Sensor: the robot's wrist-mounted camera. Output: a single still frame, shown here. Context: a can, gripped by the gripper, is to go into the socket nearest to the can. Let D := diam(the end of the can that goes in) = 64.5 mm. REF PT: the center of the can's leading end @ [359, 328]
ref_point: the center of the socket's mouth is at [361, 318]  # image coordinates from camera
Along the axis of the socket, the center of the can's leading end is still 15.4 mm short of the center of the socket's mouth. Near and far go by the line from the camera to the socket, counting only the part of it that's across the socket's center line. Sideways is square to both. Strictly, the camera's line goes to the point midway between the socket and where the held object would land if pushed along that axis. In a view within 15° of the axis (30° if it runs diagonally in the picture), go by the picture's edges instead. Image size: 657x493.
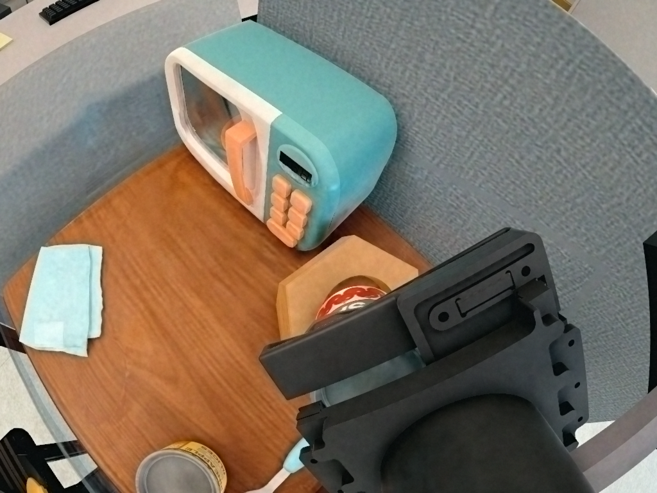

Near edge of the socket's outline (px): [323, 302]
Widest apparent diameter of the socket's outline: 87 px
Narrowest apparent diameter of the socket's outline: 77 px
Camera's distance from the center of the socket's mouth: 25.4 cm
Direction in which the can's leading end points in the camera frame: [-0.02, -0.16, 0.99]
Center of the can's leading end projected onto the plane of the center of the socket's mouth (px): [351, 324]

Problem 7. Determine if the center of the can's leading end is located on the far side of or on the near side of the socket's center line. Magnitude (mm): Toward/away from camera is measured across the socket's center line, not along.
6.0 mm to the near side

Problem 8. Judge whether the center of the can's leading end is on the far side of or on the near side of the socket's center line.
Near side

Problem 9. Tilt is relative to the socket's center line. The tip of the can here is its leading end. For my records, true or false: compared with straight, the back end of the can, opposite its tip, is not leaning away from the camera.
True

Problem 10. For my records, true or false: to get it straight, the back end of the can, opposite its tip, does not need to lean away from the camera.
False

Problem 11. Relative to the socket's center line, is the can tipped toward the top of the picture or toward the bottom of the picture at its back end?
Down

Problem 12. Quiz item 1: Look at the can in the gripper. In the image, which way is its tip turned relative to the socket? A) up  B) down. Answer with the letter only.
A

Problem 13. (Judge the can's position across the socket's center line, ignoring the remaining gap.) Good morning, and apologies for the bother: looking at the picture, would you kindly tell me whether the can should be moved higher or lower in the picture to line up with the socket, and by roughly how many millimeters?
Higher, by 7.1 mm
